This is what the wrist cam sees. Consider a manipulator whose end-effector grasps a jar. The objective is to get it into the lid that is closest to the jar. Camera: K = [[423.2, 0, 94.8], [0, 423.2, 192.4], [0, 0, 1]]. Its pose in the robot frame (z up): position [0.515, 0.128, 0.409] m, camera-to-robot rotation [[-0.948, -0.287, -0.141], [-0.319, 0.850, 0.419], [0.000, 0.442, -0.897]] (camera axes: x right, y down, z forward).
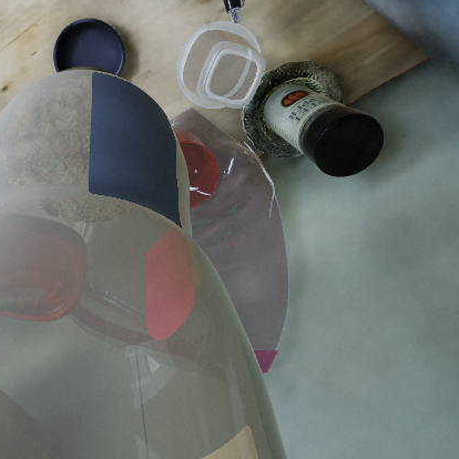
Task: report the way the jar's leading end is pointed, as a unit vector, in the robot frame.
[0.05, -0.15, -0.99]
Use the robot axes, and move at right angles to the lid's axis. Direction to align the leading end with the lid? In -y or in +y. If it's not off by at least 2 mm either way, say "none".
-y
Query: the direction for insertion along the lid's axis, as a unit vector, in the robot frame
[0.00, 0.00, -1.00]
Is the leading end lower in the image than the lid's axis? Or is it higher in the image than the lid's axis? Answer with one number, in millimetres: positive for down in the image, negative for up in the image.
4.8
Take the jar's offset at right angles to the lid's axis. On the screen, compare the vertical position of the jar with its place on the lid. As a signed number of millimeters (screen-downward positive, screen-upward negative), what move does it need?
-4.8 mm
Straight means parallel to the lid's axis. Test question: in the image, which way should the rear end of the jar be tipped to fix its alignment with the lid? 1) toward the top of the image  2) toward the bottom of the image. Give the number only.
1
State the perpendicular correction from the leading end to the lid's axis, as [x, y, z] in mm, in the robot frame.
[1.9, -4.5, 0.0]
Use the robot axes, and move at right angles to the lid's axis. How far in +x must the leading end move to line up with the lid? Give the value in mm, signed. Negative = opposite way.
1.9
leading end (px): [85, 120]
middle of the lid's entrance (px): [89, 57]
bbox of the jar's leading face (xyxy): [30, 66, 140, 167]
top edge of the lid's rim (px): [89, 21]
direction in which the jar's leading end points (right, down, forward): [0.00, -0.57, 0.82]
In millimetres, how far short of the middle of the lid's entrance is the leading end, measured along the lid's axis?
Unclear when looking along the axis: about 150 to 191 mm. A look from the side would settle it.
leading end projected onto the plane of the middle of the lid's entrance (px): [89, 63]
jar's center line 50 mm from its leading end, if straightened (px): [83, 156]
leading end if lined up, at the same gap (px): [84, 111]
